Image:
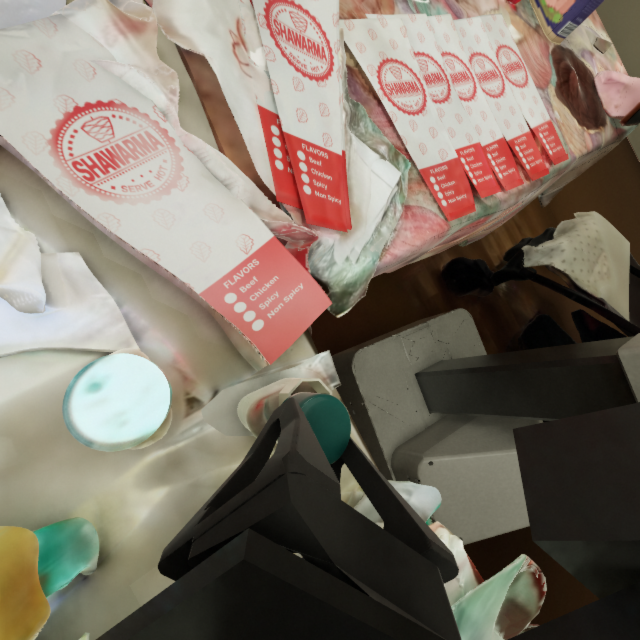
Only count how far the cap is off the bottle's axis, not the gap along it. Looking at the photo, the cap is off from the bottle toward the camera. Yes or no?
Yes

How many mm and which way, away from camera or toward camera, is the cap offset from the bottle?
5.2 mm toward the camera.

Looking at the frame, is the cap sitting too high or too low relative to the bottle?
Too low

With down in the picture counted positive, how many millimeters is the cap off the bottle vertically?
12.4 mm

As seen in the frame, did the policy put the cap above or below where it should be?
Below

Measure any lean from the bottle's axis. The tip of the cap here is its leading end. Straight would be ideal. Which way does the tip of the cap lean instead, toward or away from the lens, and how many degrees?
Toward the lens, 7°

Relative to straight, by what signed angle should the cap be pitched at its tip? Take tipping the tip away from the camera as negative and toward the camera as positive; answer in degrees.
-7°
